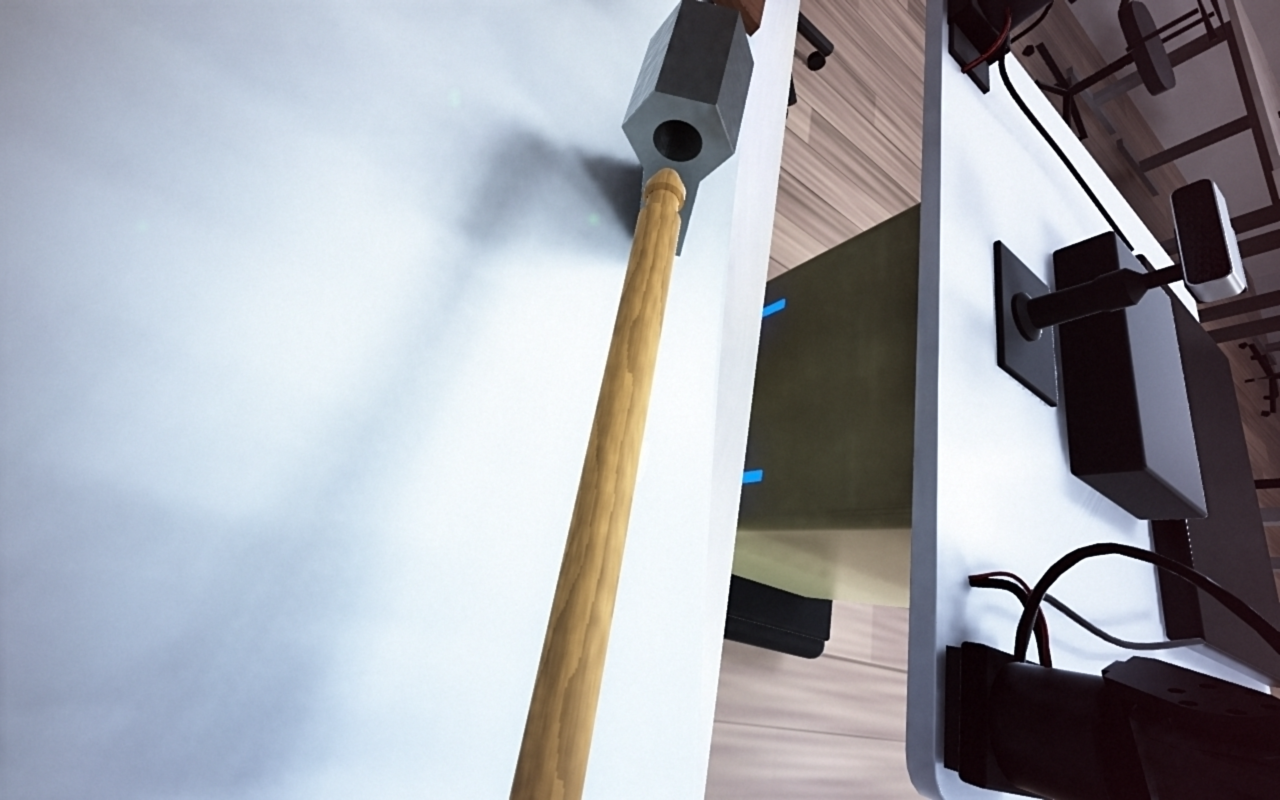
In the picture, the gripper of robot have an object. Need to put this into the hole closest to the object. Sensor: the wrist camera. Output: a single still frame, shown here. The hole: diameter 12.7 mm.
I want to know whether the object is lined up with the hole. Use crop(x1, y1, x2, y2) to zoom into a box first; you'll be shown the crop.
crop(600, 60, 820, 280)
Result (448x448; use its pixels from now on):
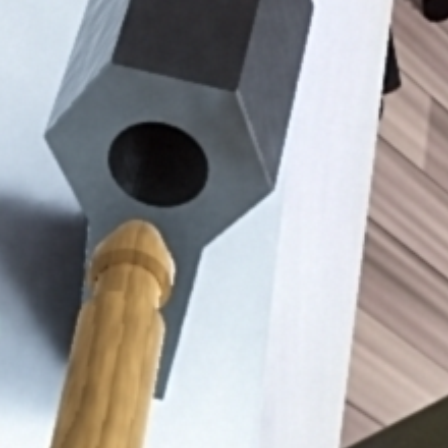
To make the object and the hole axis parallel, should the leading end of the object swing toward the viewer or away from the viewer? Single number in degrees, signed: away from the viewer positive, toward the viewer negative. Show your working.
Leading end at (138, 239)
30 mm back along its center line: (101, 427)
If it were straight, that would be at (82, 440)
The difference has a component of 16.6 px toward the viewer
At about 5.32 px/mm, that's 16.6 / 5.32 = 3.1 mm
Its back end leans asin(3.1 / 30) = 6° that way, so its leading end points away from the viewer
So: -6
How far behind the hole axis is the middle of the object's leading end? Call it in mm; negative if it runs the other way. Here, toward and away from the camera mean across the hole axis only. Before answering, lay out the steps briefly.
Leading end at (138, 239), hole at (158, 166)
Gap along the axis ≈ 11.0 mm
Pushed straight in, it lands at (156, 173)
Its miss has a component of 7.3 px away from the viewer
Scale that way ≈ 6.49 px/mm
Offset = 7.3 / 6.49 = 1.1 mm
So: 1.1
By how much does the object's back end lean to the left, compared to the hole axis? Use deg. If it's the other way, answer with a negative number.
-3
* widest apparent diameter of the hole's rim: 103 px
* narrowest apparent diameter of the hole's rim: 83 px
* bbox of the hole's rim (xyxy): [107, 121, 208, 207]
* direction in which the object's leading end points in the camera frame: [0.16, -0.87, 0.47]
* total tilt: 7°
